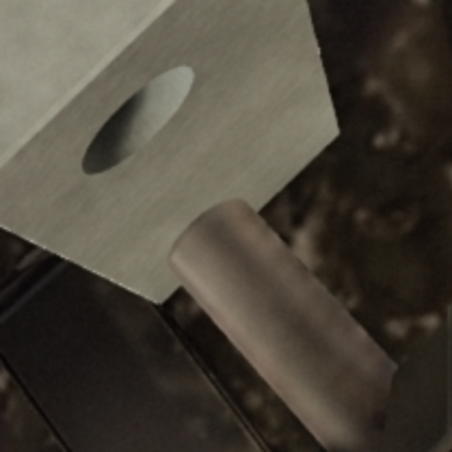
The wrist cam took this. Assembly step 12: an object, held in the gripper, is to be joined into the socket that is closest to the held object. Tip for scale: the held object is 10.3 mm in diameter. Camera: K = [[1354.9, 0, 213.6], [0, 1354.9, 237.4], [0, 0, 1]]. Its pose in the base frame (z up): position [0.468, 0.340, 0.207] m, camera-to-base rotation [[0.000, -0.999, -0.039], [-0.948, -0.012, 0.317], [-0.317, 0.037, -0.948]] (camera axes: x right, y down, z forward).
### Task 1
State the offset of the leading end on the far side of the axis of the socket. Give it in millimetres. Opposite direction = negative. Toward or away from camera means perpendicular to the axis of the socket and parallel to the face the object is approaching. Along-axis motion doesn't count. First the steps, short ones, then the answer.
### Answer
Leading end at [202, 229], socket at [138, 121]
Gap along the axis ≈ 11.9 mm
Pushed straight in, it lands at [123, 146]
Its miss has a component of 8.1 px farther from the camera
Scale that way ≈ 2.93 px/mm
Offset = 8.1 / 2.93 = 2.8 mm
Answer: 2.8
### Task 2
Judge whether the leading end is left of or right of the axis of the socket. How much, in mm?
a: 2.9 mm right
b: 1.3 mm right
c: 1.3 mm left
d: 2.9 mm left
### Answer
d
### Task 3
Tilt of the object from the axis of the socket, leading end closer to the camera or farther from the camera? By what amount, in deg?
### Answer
farther, 6°
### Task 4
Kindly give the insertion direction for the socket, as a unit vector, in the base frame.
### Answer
[0.70, 0.71, 0.00]
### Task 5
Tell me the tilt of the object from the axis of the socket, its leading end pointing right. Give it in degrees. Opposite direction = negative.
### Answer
2
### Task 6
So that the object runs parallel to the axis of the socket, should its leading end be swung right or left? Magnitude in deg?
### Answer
left, 2°
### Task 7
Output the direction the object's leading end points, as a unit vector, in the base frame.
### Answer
[0.70, 0.71, -0.11]
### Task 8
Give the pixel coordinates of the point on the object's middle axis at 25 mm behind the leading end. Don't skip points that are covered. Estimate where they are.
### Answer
[370, 417]
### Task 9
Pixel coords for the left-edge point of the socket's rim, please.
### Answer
[84, 173]
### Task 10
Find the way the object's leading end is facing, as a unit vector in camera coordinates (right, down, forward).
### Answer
[-0.64, -0.71, 0.30]
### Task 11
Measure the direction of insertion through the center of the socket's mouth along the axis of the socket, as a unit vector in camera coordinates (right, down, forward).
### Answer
[-0.68, -0.71, 0.20]
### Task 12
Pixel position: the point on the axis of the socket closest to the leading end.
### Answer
[219, 205]
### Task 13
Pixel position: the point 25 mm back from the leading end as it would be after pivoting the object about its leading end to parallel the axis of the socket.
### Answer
[377, 413]
